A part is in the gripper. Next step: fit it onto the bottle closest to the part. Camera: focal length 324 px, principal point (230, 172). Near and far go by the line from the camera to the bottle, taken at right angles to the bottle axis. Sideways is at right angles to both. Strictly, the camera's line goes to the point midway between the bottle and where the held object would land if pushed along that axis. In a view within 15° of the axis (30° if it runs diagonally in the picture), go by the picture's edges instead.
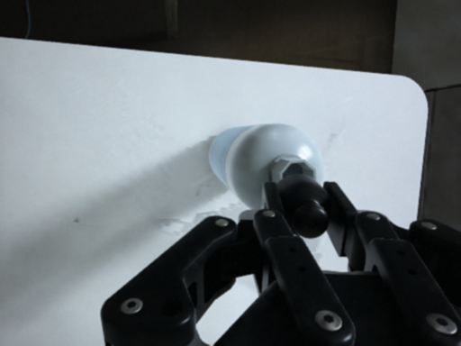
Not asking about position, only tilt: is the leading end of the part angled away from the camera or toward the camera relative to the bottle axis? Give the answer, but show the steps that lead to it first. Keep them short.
Leading end at (296, 197)
30 mm back along its center line: (308, 218)
If it were straight, that would be at (320, 211)
The difference has a component of 7.1 px toward the camera
At about 2.05 px/mm, that's 7.1 / 2.05 = 3.5 mm
Its back end leans asin(3.5 / 30) = 7° that way, so its leading end points away from the camera
So: Away
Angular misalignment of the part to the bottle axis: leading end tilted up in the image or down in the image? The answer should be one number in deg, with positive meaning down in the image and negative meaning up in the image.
-10
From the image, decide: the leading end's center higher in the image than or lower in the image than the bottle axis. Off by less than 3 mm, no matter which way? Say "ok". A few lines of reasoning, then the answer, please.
Leading end at (296, 197), bottle at (298, 178)
Gap along the axis ≈ 7.0 mm
Pushed straight on, it lands at (292, 195)
Its miss has a component of 17.6 px down in the image
Scale that way ≈ 1.79 px/mm
Offset = 17.6 / 1.79 = 9.8 mm
So: Lower
